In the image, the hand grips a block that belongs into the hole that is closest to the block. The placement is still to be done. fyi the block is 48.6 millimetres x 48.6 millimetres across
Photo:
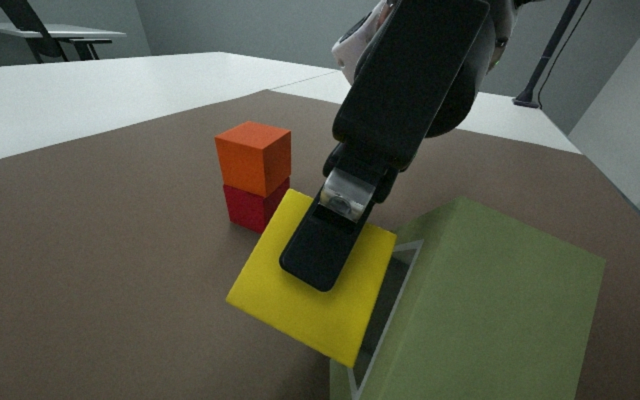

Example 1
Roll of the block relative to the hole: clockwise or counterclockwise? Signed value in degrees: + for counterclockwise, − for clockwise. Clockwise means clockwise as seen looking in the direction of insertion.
+8.7
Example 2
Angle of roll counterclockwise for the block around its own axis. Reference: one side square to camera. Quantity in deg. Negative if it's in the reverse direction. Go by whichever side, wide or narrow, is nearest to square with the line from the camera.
+5.0
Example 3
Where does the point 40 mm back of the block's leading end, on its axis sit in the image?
[285, 257]
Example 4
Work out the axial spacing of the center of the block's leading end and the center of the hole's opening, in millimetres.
5.3 mm
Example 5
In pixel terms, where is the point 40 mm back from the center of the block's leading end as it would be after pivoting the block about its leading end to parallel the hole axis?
[287, 254]
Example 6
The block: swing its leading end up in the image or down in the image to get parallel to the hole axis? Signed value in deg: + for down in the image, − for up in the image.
+2.7
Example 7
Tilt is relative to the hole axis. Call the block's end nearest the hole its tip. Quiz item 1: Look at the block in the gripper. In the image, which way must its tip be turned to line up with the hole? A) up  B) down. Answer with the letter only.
B
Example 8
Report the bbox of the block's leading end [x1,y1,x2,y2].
[338, 235, 398, 370]
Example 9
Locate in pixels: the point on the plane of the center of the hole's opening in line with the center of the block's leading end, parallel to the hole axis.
[375, 302]
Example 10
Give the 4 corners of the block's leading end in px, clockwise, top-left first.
[371, 255], [398, 235], [353, 370], [338, 343]
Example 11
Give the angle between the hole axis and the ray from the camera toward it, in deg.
77.1°
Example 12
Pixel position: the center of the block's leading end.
[364, 296]
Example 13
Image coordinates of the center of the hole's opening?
[375, 302]
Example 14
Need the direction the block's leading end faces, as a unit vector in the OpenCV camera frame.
[0.91, 0.40, -0.14]
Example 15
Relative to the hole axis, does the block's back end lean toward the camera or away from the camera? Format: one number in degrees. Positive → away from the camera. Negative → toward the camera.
0.0
